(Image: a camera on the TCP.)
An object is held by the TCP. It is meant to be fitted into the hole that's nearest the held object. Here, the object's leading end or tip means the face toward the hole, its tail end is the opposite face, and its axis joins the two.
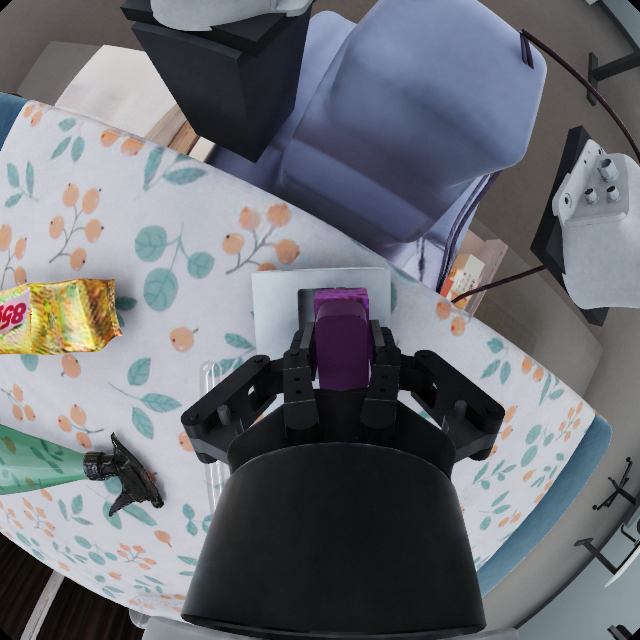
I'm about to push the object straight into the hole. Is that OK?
Not yet. Tilt the object's tail end 13° right and 12° toward the top of the picture, pivoting on its leading end. Roll it 3° clockwise, as seen from its tail end. Move the object 11.9 mm left and 3.3 mm toward the bottom of the picture. Then guide it straight in.
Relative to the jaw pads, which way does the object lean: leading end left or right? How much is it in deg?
right, 1°
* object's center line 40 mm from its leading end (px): (342,363)
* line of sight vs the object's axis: 26°
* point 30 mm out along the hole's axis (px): (331,346)
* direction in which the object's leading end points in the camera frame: [0.08, -0.39, 0.92]
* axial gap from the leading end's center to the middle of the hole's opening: 10.2 mm
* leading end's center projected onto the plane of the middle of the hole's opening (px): (340,329)
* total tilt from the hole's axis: 18°
